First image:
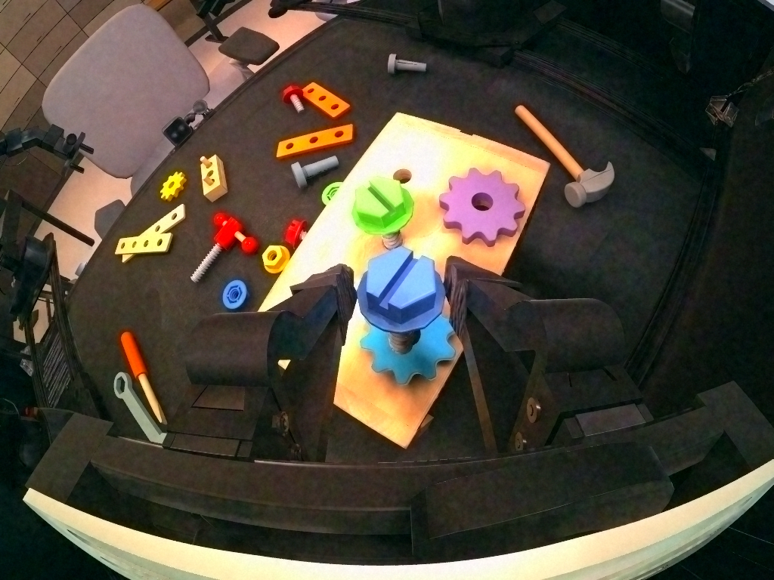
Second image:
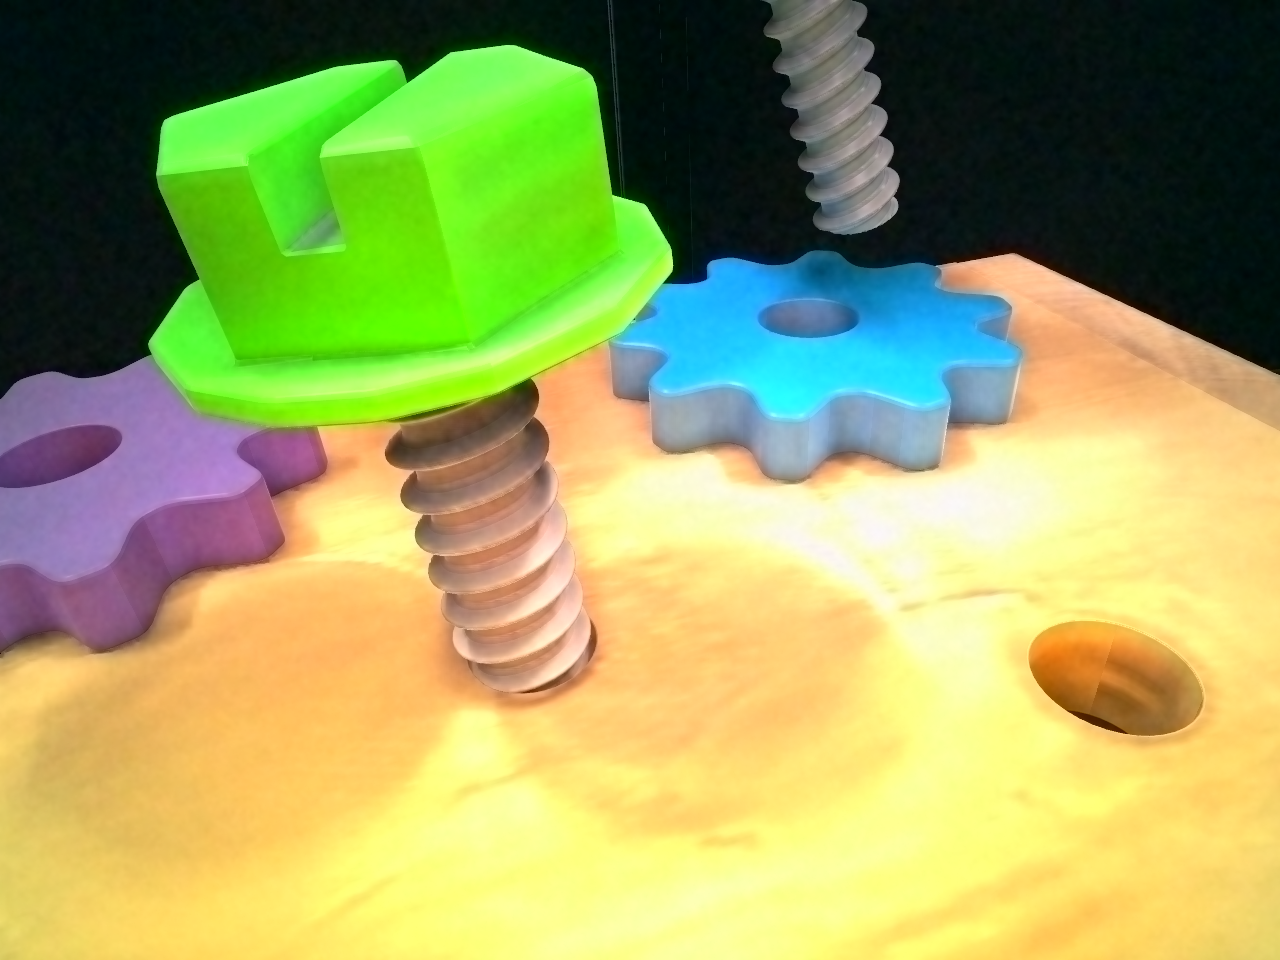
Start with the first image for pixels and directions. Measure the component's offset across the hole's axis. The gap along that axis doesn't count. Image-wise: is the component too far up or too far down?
Too far down
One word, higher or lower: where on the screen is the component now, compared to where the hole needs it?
lower
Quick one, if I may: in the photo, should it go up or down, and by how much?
Up, 8 mm
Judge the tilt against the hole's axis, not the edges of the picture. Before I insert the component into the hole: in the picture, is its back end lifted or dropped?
Lifted
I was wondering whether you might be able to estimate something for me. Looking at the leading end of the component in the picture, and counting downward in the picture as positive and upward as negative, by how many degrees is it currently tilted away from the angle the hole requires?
+15°
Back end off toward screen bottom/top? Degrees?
Toward screen top, 15°
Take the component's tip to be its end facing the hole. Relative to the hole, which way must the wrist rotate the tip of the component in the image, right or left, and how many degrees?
Right, 9 degrees
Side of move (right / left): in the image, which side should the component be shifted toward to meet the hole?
Right
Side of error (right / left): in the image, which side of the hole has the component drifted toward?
Left
